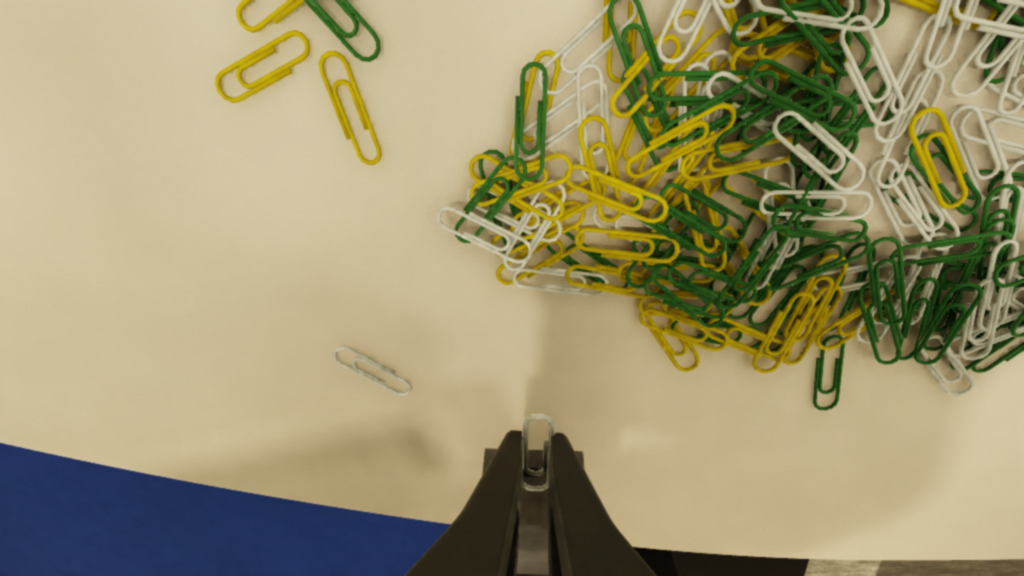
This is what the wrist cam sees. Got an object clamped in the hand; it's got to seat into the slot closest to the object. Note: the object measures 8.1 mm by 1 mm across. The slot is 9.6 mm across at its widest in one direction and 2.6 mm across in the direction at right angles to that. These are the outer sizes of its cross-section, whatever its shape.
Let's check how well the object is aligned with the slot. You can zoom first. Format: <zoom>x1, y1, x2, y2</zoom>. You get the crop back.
<zoom>470, 390, 610, 530</zoom>
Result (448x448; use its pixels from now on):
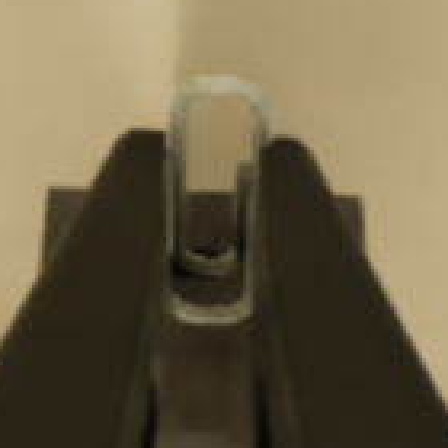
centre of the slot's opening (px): (162, 261)
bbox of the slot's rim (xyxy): [104, 245, 220, 278]
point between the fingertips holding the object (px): (210, 197)
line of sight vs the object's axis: 30°
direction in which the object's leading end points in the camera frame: [0.01, 0.81, 0.59]
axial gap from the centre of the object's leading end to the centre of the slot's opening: 3 mm
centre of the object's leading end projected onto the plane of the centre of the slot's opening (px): (206, 340)
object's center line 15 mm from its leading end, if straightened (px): (208, 226)
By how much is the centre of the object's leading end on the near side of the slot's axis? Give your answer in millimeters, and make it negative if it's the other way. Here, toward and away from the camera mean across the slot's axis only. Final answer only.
6
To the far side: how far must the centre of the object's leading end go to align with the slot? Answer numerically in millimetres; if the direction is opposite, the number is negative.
6
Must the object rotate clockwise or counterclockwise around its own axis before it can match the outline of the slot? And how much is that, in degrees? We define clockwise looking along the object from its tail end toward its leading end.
2° counterclockwise
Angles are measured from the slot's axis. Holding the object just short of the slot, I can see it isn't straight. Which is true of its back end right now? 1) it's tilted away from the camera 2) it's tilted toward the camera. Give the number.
1
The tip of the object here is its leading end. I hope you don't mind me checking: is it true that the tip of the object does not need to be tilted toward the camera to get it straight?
Yes
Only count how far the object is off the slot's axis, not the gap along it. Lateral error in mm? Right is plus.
4 mm
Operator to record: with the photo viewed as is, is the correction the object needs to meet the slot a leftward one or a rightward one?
Leftward
